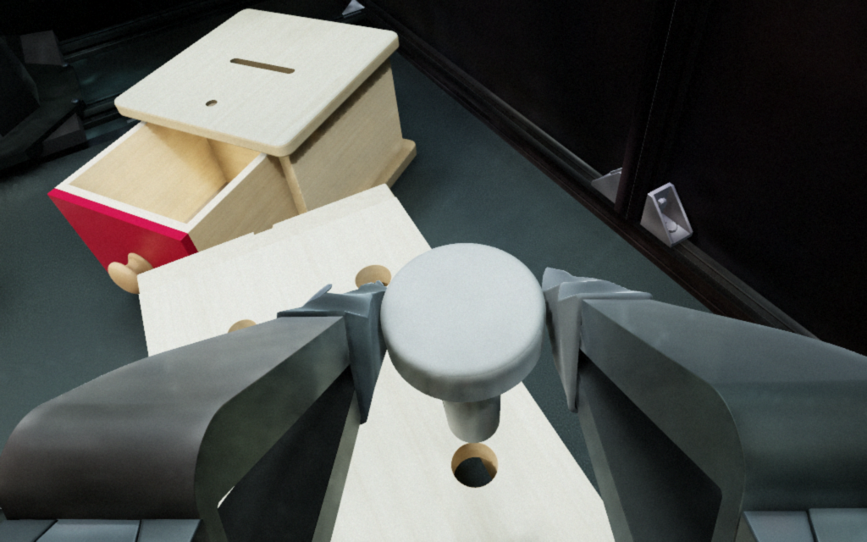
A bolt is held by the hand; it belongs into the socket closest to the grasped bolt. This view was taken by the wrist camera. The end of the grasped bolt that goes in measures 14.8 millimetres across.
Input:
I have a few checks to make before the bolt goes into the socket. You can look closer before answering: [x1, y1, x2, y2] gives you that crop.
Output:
[340, 182, 700, 542]
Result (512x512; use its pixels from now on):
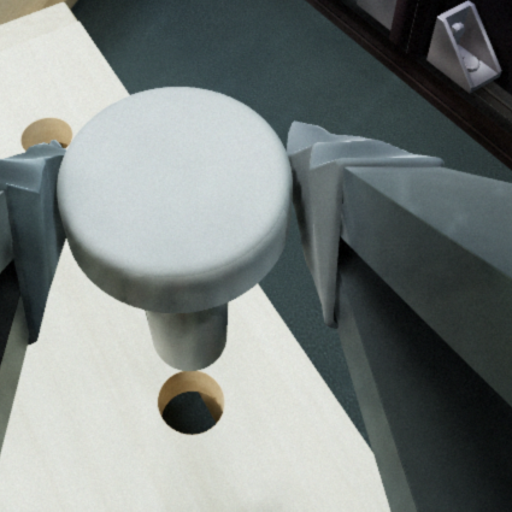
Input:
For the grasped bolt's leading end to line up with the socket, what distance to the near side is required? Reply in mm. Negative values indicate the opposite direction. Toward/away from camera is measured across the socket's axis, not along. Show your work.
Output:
Bottom at (189, 336), socket at (191, 401)
Gap along the axis ≈ 42.1 mm
Pushed straight in, it lands at (195, 421)
Its miss has a component of 20.6 px to the near side
Scale that way ≈ 4.2 px/mm
Offset = 20.6 / 4.2 = 4.9 mm
Answer: -4.9
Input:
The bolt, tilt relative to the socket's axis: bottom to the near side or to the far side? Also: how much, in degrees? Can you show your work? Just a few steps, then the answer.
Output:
If it were straight, the bolt would be seen about 27° from end-on
It's seen about 24° from end-on
Its back end leans 27 - 24 = 3° to the near side, so its bottom points to the far side
Answer: far side, 3°
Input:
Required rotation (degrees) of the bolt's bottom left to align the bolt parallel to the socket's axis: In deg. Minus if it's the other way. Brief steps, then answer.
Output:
Bottom at (189, 336)
50 mm back along its center line: (174, 191)
If it were straight, that would be at (177, 176)
The difference has a component of 4.3 px left
At about 6.81 px/mm, that's 4.3 / 6.81 = 0.6 mm
Its back end leans asin(0.6 / 50) = 1° that way, so its bottom points right
Answer: 1
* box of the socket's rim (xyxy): [158, 370, 224, 434]
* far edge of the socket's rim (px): (188, 370)
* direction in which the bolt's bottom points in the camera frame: [0.10, 0.62, 0.78]
